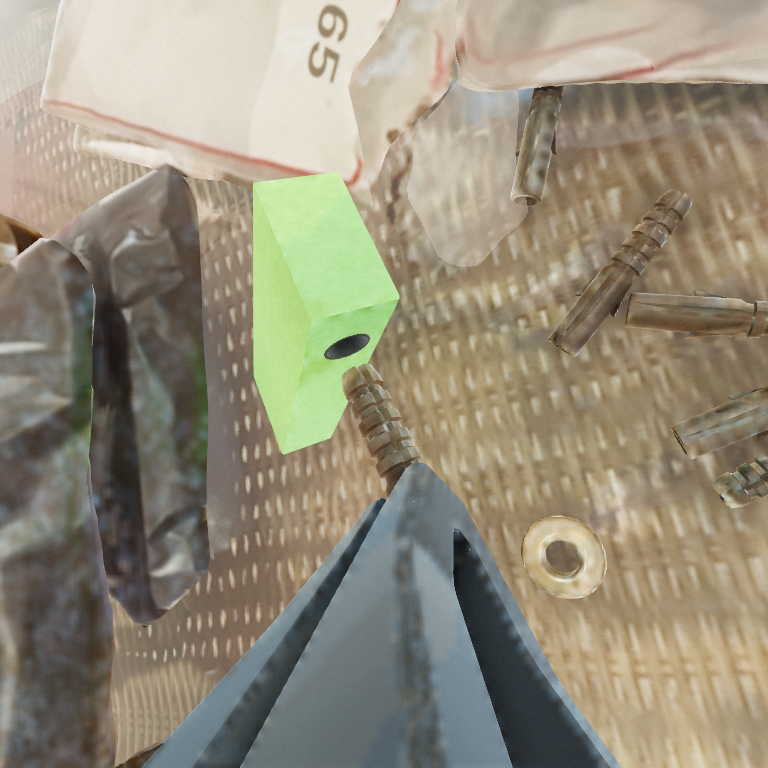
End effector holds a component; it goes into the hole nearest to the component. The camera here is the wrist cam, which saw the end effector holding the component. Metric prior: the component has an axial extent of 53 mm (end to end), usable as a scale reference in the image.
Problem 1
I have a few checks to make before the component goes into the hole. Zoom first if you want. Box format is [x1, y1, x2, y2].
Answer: [220, 300, 470, 550]
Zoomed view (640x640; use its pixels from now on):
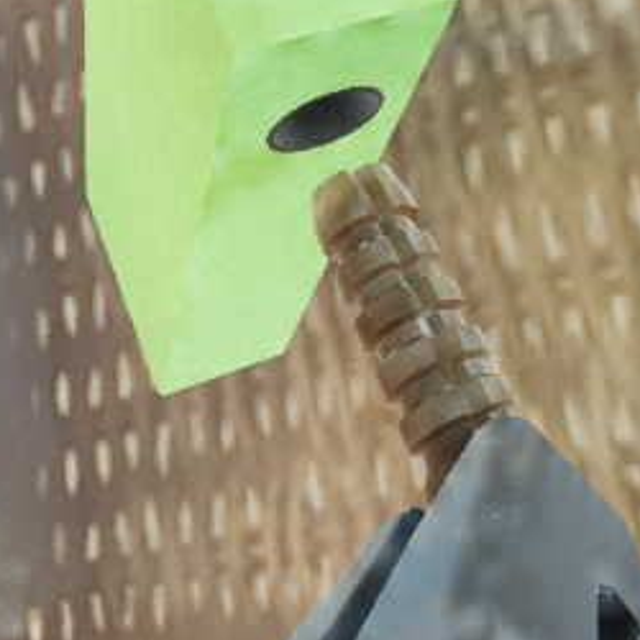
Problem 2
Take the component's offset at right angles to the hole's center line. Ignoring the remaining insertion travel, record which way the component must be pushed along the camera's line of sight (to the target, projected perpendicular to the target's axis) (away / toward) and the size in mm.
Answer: Away, 3.0 mm
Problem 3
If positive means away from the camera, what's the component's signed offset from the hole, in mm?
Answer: -3.0 mm
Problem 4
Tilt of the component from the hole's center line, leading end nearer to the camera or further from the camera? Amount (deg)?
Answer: further, 6 deg
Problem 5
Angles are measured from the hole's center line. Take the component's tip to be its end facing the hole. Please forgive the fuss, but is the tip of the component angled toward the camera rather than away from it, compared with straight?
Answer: No
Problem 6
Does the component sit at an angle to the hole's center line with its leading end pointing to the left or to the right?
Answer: left
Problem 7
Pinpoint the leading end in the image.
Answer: (347,183)
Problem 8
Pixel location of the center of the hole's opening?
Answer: (326,120)
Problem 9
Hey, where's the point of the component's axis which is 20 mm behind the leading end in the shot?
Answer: (444,388)
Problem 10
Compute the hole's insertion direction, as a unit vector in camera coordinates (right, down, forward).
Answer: [-0.40, -0.88, 0.28]
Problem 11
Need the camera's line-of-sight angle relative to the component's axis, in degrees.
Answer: 66 deg
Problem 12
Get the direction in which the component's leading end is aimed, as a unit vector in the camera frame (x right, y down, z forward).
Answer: [-0.41, -0.83, 0.37]
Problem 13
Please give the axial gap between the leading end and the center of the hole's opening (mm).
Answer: 7.4 mm
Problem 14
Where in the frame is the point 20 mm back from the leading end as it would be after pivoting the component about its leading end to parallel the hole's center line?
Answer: (440,395)
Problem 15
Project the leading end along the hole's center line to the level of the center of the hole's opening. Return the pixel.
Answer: (316,111)
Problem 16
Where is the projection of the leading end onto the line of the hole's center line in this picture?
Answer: (357,191)
